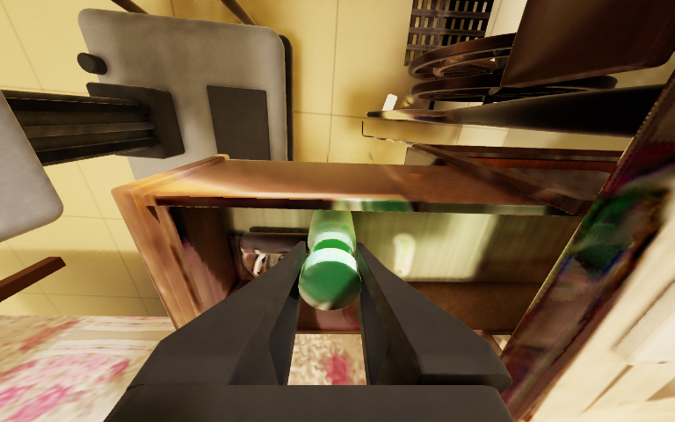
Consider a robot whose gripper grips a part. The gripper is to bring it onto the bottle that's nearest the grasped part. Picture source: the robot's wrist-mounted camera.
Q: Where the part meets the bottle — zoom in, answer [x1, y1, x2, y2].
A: [270, 210, 380, 320]
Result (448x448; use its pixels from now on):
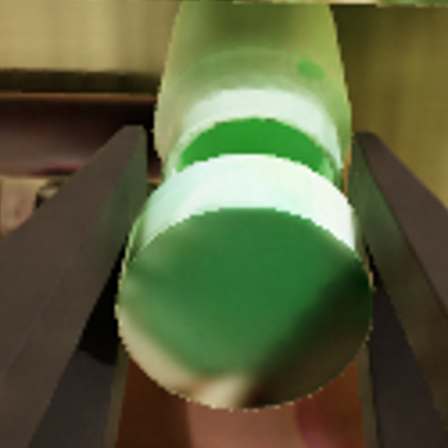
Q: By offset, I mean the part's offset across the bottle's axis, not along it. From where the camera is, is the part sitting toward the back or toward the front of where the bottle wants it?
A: back
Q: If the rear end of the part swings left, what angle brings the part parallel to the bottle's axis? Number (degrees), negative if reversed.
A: 0
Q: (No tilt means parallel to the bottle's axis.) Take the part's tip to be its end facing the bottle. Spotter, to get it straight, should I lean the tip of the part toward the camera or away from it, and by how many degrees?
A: Toward the camera, 4°
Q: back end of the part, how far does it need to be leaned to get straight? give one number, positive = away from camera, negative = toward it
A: +4°
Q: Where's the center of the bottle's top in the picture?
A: (252, 188)
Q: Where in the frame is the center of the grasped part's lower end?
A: (246, 252)
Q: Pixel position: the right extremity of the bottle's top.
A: (344, 190)
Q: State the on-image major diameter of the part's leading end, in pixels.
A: 233
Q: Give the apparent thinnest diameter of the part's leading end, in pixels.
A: 191
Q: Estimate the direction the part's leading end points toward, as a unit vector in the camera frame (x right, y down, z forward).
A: [-0.03, -0.36, 0.93]
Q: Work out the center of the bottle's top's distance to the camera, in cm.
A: 11.4 cm
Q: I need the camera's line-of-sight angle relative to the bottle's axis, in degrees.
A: 38
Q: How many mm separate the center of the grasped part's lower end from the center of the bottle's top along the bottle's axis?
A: 10 mm
